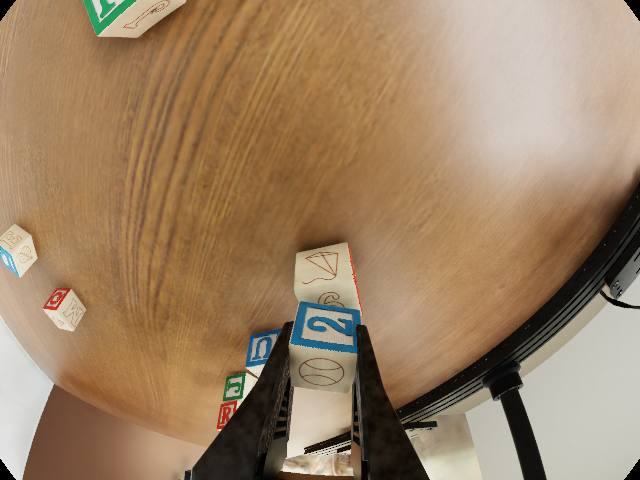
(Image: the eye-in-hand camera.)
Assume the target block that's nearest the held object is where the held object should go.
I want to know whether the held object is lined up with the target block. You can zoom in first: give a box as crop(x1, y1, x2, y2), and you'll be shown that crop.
crop(220, 210, 400, 390)
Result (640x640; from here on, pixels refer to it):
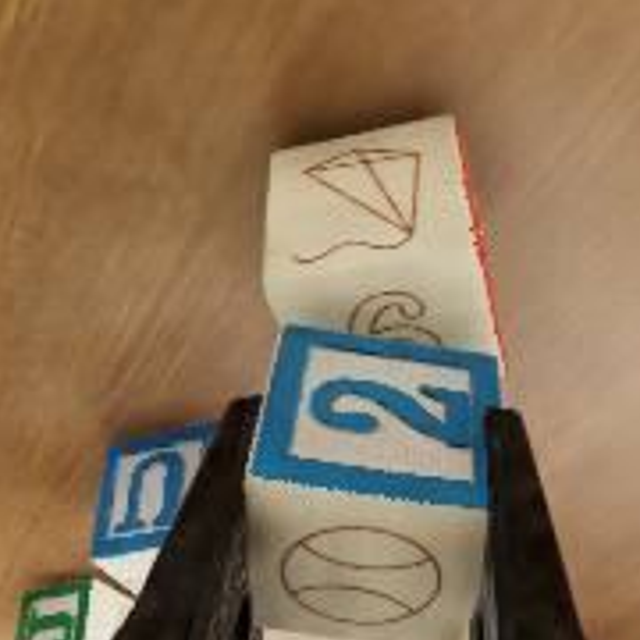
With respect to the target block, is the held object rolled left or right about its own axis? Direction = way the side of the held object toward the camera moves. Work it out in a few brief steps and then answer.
Across its leading end, its midline runs from (271, 399) to (478, 430)
Matched to the target block, that would run from (275, 428) to (479, 400)
So it's rolled about 22° right
Final answer: right
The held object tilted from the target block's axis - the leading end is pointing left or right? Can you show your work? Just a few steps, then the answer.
Leading end at (375, 416)
30 mm back along its center line: (360, 577)
If it were straight, that would be at (384, 604)
The difference has a component of 21.3 px left
At about 8.22 px/mm, that's 21.3 / 8.22 = 2.6 mm
Its tail end leans asin(2.6 / 30) = 5° that way, so its leading end points right
Final answer: right
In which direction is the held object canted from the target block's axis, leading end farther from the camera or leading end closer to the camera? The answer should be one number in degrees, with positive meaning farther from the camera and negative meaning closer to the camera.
+13
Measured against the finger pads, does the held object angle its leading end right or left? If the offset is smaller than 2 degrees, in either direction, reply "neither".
neither
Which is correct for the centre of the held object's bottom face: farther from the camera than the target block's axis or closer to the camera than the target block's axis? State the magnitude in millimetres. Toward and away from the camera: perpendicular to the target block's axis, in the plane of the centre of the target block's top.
farther, 9.0 mm
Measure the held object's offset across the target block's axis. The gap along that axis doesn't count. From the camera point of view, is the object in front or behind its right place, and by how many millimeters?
Behind, 9.0 mm
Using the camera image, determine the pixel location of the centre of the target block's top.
(391, 339)
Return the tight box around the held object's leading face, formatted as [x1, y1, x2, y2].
[262, 316, 501, 499]
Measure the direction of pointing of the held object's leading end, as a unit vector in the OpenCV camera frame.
[0.07, -0.39, 0.92]
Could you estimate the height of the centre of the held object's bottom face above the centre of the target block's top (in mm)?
6.8 mm
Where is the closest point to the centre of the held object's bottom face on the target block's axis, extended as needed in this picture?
(394, 376)
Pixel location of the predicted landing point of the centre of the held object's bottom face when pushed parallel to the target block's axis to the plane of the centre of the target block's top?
(373, 379)
